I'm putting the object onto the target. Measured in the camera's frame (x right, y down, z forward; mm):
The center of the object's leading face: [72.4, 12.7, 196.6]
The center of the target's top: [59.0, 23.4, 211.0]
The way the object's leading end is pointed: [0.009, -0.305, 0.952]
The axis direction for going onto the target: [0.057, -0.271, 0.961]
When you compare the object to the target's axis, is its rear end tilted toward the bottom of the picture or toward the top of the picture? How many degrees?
Down, 2.0 degrees

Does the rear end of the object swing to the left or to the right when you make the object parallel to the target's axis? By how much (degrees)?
Left, 2.7 degrees

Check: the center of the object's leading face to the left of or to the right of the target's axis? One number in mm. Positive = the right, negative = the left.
+14.1

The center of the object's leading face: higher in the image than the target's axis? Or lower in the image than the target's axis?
Higher
